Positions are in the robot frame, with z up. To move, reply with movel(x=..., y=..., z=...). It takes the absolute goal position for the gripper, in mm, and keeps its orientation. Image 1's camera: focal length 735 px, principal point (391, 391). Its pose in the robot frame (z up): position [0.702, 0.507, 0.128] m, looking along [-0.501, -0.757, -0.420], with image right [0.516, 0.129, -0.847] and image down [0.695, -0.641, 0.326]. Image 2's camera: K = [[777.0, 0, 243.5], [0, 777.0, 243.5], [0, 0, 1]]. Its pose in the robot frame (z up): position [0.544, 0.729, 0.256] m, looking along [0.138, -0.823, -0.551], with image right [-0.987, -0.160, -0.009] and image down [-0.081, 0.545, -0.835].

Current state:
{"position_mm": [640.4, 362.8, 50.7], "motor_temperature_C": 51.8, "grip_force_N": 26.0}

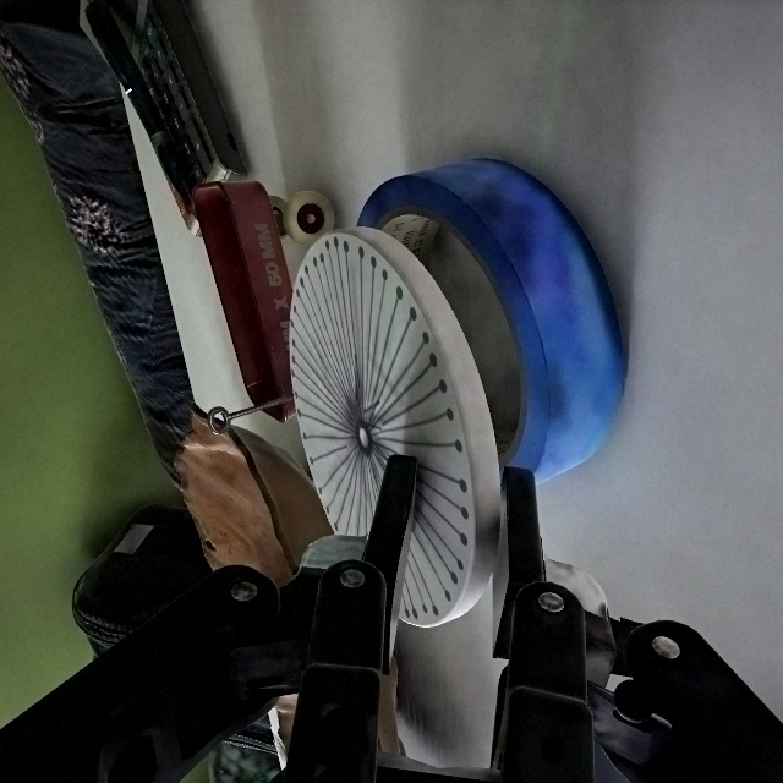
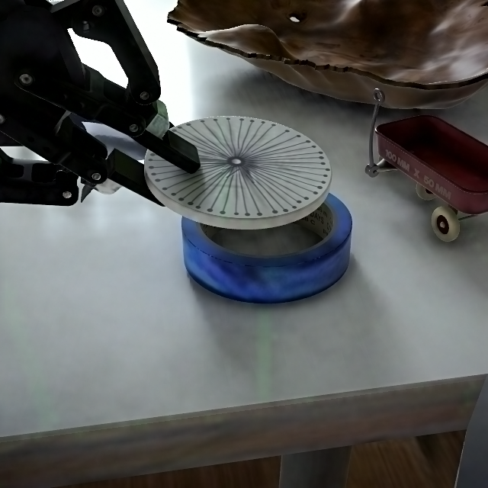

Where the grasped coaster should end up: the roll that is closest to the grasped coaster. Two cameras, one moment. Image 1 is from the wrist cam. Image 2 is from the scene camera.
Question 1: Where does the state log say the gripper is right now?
[640.4, 362.8, 50.7]
